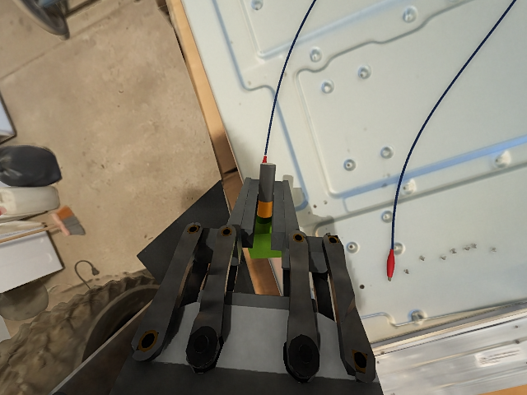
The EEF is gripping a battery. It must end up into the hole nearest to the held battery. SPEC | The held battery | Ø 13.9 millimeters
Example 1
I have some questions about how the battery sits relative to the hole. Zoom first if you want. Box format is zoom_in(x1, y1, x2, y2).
zoom_in(220, 170, 320, 270)
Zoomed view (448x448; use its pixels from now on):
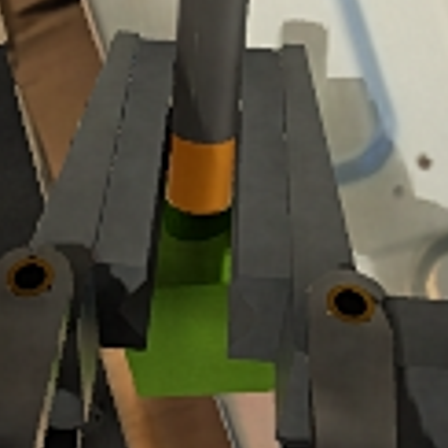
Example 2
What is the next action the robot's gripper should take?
Tilt the battery's rear end 14° left and 13° closer to the camera, pivoting on its leading end. Then push it straight in.
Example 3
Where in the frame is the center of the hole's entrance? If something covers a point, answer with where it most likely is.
(198, 213)
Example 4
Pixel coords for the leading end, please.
(198, 205)
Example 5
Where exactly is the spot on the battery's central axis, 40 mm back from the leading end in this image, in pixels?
(211, 23)
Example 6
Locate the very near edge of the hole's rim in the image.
(204, 240)
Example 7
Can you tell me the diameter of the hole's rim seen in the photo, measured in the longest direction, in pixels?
77 px
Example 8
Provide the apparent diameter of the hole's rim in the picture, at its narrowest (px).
52 px
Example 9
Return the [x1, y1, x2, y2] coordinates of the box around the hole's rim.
[160, 188, 236, 241]
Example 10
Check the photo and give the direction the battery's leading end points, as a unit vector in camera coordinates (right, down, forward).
[-0.06, 0.93, 0.36]
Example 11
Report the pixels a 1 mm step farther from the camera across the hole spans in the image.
3.1
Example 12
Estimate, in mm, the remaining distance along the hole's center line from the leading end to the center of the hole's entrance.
2.7 mm
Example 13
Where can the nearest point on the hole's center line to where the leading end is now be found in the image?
(196, 204)
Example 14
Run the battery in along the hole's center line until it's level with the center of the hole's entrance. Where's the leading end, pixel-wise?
(200, 214)
